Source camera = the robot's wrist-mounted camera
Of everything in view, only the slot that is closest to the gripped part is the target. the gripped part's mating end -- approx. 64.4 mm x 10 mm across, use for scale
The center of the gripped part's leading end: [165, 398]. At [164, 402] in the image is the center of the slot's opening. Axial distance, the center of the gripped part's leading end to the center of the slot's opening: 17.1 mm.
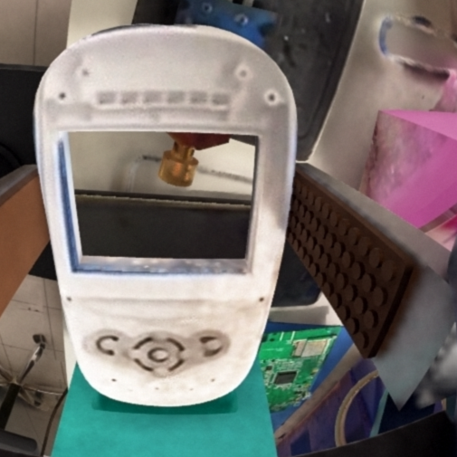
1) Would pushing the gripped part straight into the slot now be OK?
No. Tilt the gripped part's rear end 6.7 deg toward the camera, pivoting on its leading end. Move the gripped part 7.4 mm away from the camera. Then push it straight in.
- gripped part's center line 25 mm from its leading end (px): [166, 358]
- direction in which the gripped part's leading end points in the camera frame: [0.01, 0.94, 0.34]
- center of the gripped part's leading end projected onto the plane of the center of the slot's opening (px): [165, 416]
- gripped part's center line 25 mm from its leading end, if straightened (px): [165, 364]
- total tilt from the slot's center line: 6.7 deg
